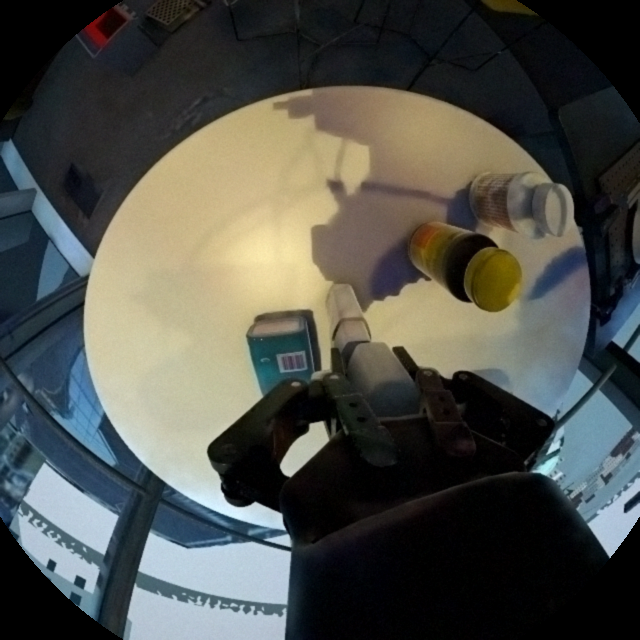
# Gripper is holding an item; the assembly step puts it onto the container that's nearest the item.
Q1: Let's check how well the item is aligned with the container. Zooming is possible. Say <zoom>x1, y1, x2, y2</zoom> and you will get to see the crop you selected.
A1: <zoom>280, 290, 460, 470</zoom>
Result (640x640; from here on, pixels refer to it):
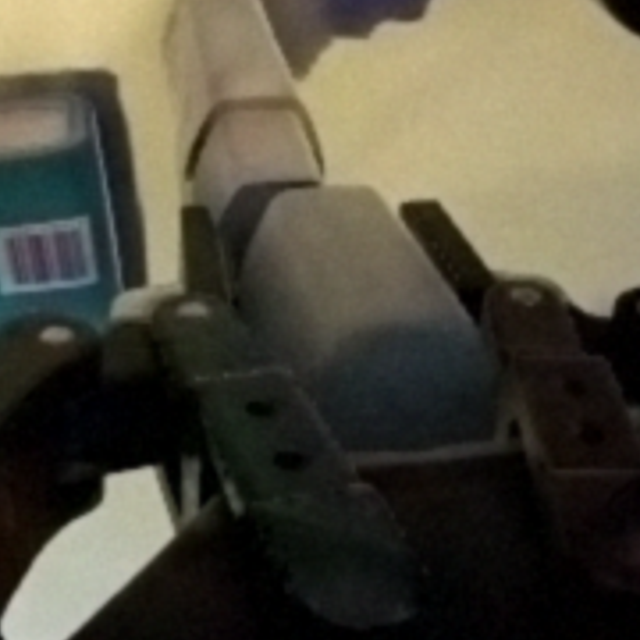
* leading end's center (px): (319, 313)
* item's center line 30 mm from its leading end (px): (365, 419)
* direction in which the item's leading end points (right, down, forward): [-0.04, -0.28, 0.96]
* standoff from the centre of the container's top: 12.5 mm
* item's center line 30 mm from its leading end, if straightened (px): (358, 447)
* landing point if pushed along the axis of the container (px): (306, 268)
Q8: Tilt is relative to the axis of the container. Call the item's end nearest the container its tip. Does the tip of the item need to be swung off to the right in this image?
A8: Yes.
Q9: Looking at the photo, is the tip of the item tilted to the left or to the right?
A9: To the left.
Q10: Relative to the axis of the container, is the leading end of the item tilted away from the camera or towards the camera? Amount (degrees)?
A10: away, 9.5°
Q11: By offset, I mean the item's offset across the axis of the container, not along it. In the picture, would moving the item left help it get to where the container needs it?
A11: Yes
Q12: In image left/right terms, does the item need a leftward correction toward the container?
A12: Yes
